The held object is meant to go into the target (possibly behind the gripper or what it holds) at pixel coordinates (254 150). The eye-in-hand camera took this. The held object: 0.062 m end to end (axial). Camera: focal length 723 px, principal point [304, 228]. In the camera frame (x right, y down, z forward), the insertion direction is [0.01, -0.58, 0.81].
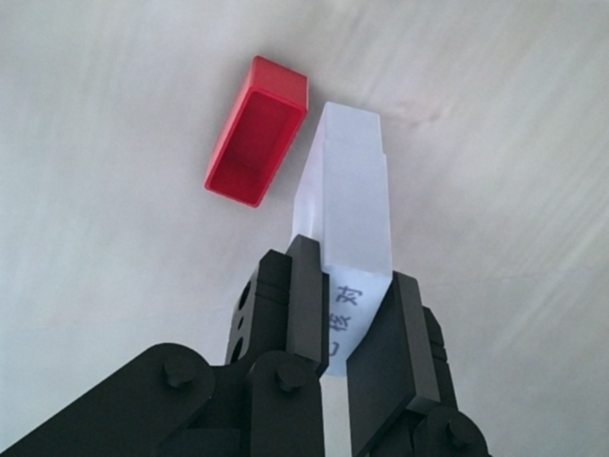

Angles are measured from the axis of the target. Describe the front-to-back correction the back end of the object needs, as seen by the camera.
Leaning toward the camera
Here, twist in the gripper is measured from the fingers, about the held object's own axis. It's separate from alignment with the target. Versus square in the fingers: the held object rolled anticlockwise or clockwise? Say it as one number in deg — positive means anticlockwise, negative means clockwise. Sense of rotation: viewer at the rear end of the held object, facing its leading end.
10
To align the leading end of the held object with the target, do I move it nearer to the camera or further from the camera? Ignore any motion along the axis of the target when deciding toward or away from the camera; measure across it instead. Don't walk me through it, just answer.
Further
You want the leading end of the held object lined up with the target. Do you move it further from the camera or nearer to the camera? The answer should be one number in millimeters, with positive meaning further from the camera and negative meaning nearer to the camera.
2.0
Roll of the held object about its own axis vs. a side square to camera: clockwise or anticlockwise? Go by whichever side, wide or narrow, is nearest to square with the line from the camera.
Clockwise
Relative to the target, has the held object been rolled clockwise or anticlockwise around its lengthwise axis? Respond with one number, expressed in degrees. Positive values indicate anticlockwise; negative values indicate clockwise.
10
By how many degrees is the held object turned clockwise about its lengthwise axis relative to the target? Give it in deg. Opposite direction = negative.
-10
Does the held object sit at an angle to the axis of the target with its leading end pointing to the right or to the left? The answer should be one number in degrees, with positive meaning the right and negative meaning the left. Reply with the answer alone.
1
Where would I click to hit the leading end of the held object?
[335, 159]
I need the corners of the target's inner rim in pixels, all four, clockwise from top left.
[252, 88], [304, 111], [255, 206], [206, 187]
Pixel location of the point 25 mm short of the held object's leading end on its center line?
[335, 216]
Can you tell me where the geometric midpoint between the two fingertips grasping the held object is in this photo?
[338, 305]
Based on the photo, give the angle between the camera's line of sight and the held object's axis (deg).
35
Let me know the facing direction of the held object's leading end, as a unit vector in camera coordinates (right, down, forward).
[0.03, -0.64, 0.77]
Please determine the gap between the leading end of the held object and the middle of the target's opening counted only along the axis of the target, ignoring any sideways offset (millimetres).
6.7
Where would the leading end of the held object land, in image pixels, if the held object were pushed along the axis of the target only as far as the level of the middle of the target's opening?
[334, 147]
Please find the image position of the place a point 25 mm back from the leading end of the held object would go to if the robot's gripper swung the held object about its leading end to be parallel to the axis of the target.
[337, 210]
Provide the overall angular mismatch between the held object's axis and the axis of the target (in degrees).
4
